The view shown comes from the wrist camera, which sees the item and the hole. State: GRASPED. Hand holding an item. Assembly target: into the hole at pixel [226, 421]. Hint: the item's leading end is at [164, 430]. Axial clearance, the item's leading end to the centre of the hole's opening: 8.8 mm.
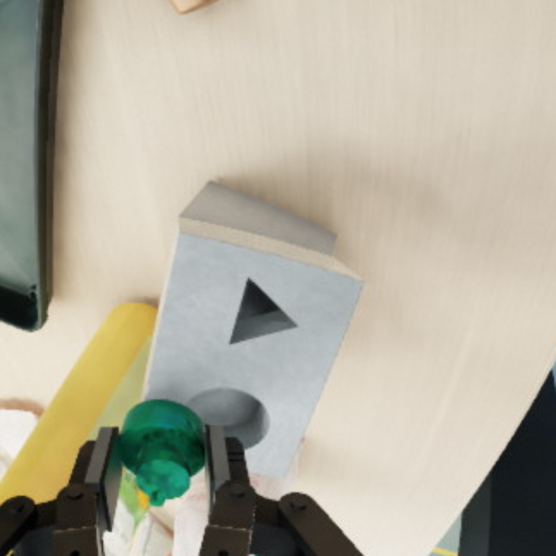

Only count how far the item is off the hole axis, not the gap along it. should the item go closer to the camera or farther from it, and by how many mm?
farther from the camera, 3.5 mm

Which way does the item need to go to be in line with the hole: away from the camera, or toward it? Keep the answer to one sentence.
It needs to go away from the camera.

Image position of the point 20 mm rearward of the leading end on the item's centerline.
[163, 456]

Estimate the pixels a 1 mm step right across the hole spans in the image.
2.3

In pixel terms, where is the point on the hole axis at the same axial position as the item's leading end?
[227, 433]

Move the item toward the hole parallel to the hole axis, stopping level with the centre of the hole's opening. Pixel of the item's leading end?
[164, 419]

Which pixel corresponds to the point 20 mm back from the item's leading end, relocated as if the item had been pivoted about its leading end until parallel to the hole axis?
[163, 459]
